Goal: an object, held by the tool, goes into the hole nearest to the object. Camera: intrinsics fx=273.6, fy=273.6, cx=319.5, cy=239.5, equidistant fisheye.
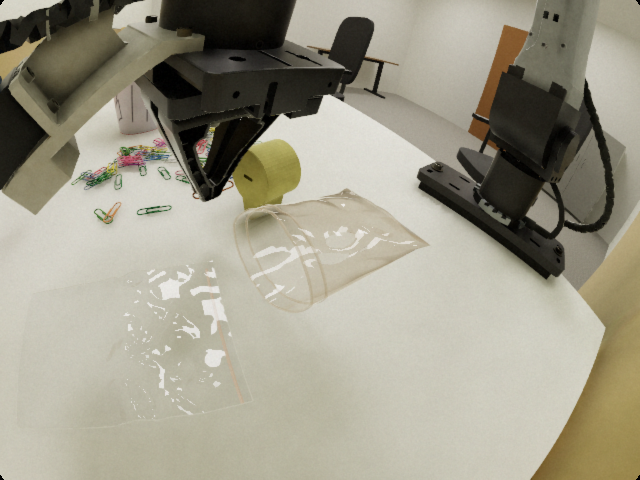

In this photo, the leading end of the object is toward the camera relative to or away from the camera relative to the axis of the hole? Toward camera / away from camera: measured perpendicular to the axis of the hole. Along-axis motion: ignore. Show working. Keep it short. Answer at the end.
Leading end at (232, 182), hole at (248, 178)
Gap along the axis ≈ 11.0 mm
Pushed straight in, it lands at (245, 177)
Its miss has a component of 2.4 px away from the camera
Scale that way ≈ 0.75 px/mm
Offset = 2.4 / 0.75 = 3.2 mm
So: away

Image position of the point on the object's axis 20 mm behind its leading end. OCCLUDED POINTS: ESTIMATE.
(208, 191)

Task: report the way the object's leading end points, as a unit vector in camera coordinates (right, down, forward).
[0.63, -0.41, 0.66]
